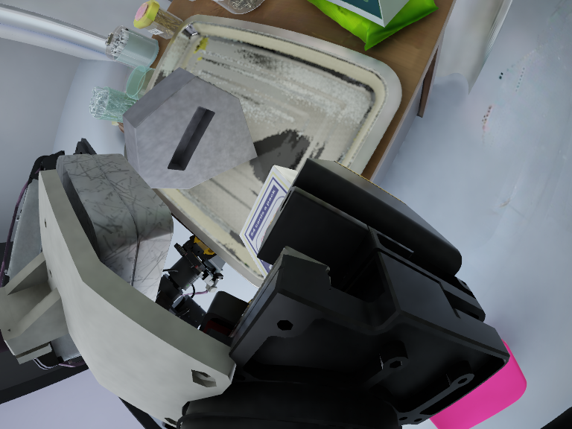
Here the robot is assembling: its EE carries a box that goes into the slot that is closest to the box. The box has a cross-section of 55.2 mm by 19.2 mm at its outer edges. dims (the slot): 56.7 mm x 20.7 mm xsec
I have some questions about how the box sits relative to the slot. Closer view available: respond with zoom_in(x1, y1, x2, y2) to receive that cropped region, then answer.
zoom_in(130, 70, 380, 320)
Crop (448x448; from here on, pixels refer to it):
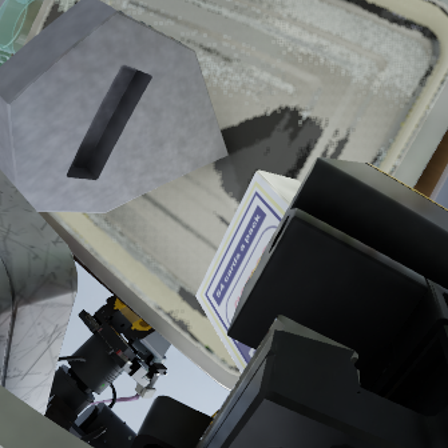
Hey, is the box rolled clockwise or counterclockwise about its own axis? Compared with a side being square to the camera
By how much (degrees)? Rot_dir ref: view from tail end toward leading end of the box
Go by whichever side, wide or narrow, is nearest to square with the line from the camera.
Counterclockwise, 35°
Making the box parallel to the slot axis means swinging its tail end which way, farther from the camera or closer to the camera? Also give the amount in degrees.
Farther, 23°
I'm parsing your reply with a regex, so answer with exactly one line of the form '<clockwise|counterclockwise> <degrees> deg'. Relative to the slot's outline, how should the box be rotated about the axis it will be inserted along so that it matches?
clockwise 9 deg
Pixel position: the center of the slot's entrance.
(108, 125)
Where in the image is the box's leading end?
(243, 239)
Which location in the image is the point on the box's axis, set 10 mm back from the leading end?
(256, 255)
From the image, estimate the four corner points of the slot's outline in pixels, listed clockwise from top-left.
(122, 64), (153, 76), (97, 180), (65, 177)
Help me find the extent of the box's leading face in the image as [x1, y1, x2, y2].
[193, 167, 297, 297]
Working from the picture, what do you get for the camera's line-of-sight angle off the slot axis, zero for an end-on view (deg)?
47°
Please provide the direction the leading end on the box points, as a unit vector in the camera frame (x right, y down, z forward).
[-0.49, -0.60, 0.64]
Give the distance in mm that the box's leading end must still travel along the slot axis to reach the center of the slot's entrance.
86.2 mm
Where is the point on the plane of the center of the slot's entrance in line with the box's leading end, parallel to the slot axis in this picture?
(108, 125)
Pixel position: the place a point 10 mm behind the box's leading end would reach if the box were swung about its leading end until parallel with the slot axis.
(263, 255)
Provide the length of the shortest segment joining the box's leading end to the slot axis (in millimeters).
0.2 mm
